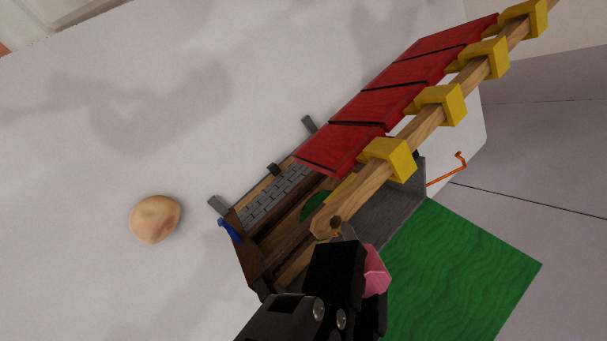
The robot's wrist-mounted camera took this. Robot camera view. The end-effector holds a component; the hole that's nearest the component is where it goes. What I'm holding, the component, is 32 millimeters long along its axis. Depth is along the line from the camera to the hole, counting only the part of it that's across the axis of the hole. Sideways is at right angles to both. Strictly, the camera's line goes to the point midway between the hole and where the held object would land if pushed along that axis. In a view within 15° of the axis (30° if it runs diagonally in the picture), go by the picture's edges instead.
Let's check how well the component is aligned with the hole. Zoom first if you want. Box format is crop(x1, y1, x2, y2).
crop(300, 170, 400, 270)
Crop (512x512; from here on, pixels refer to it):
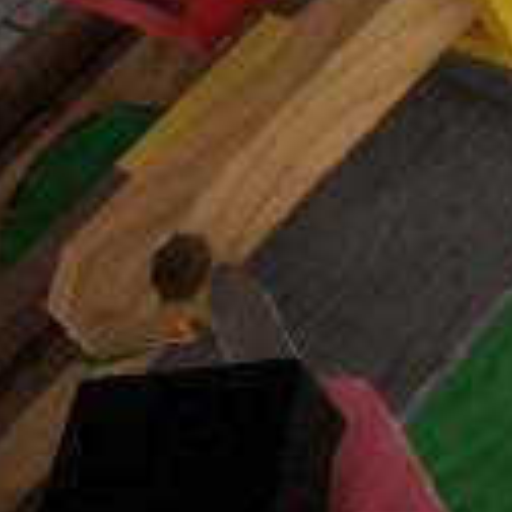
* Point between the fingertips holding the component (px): (268, 446)

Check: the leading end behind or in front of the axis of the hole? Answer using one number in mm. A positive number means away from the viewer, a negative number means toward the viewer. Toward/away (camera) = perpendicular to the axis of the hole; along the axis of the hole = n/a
0.4
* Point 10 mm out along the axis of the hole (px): (250, 314)

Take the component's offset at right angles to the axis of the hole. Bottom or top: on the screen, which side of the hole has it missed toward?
top

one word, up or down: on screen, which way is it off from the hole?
up

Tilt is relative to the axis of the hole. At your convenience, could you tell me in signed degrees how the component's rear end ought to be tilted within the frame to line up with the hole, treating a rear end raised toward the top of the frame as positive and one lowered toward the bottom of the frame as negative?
+21.8°
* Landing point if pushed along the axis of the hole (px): (195, 253)
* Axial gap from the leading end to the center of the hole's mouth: 4.2 mm
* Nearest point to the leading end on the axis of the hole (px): (209, 285)
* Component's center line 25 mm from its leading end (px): (328, 504)
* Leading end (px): (223, 271)

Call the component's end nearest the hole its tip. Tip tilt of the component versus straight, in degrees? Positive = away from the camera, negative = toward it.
+6.3°
